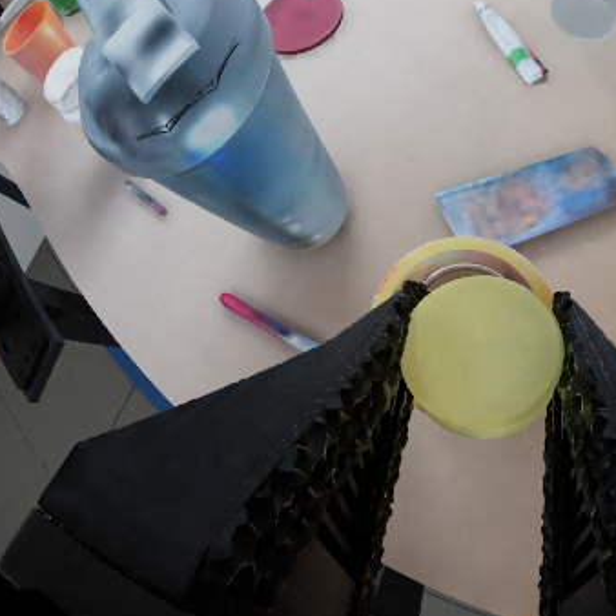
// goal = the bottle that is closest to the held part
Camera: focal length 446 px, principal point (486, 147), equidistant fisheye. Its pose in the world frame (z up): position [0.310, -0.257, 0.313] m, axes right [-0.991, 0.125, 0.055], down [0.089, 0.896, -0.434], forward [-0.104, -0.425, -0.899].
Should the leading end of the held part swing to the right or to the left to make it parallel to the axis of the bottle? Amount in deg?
Left, 5°
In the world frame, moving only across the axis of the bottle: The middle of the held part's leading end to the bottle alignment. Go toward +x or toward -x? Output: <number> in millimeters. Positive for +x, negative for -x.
2.2
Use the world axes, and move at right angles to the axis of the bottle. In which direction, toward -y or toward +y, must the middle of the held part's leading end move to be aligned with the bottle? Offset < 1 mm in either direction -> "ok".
-y
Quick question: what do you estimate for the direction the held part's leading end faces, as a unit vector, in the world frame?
[-0.04, 0.29, -0.96]
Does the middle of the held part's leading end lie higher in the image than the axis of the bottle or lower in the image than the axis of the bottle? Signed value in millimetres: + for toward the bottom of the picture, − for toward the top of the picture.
11.5
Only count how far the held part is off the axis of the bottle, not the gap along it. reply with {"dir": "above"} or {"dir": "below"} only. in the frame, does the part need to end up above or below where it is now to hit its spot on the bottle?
{"dir": "above"}
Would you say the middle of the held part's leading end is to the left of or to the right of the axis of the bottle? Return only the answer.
Right
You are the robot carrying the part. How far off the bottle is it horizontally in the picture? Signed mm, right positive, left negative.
+3.7 mm
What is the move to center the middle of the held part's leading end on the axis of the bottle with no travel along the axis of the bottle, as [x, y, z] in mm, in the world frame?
[2.2, -11.9, 0.0]
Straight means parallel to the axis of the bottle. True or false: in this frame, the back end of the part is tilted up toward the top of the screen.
True
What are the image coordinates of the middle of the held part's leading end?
(484, 369)
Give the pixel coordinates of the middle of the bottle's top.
(466, 318)
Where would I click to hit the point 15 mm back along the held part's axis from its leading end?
(481, 349)
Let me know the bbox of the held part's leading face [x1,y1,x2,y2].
[411, 303, 557, 438]
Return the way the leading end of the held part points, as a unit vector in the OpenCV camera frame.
[0.03, 0.67, 0.74]
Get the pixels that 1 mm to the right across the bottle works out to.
4.4
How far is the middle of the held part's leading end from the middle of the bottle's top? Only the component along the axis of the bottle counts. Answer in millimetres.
Can't tell exactly from nearly end-on: about 1 to 13 mm. A side view would help.
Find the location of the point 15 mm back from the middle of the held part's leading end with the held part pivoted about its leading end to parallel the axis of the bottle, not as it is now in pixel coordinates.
(488, 372)
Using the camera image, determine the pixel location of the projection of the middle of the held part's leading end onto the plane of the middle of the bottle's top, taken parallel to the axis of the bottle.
(482, 367)
